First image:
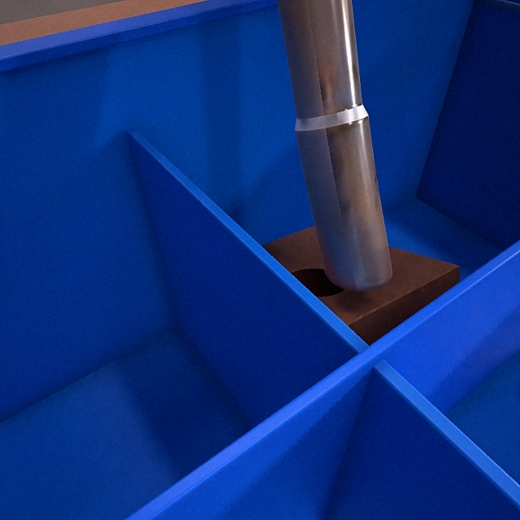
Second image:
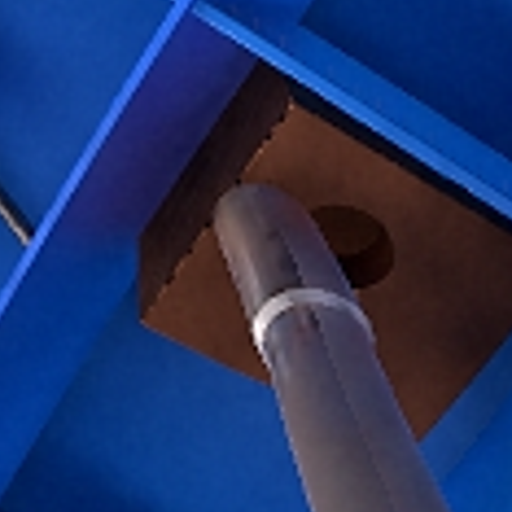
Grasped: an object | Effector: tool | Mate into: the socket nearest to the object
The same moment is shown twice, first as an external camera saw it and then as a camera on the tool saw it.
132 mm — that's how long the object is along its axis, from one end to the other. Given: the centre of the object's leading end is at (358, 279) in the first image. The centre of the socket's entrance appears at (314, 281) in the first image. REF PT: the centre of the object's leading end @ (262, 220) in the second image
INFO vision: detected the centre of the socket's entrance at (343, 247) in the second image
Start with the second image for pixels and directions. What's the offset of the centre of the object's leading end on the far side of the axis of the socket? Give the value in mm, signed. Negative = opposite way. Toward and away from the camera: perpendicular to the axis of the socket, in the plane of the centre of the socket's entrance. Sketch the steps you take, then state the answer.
The second image: leading end at (262, 220), socket at (343, 247)
The first image: leading end at (358, 279), socket at (314, 281)
Let g be the gap along the axis, d the offset away from the second image's camera, and s the offset to the right in the second image
s ≈ -13.8 mm
In the second image it looks -10.4 mm out along the axis: 0.5 g + 0.87 d + 0.05 s = -10.4
In the first image it looks -0.8 mm out along the axis: 0.9 g + 0.44 d + 0.04 s = -0.8
Solving: g = 7.2 mm, d = -15.3 mm
So: -15.3
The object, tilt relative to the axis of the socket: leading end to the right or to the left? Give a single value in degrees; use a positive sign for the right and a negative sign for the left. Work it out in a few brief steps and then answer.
Leading end at (262, 220)
50 mm back along its center line: (316, 354)
If it were straight, that would be at (299, 363)
The difference has a component of 19.9 px to the right
At about 6.45 px/mm, that's 19.9 / 6.45 = 3.1 mm
Its back end leans asin(3.1 / 50) = 4° that way, so its leading end points to the left
So: -4
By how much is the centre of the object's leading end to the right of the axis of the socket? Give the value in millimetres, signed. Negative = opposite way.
-13.8
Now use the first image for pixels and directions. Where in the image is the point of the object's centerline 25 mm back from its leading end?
(345, 195)
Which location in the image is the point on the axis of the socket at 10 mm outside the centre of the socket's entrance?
(311, 254)
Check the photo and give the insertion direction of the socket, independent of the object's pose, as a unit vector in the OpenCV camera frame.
[0.17, 0.91, 0.37]
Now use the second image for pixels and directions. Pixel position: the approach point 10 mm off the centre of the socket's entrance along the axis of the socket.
(352, 270)
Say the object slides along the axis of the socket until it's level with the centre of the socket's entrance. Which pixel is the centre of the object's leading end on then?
(259, 205)
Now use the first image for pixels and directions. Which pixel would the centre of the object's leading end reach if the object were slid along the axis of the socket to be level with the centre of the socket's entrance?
(360, 300)
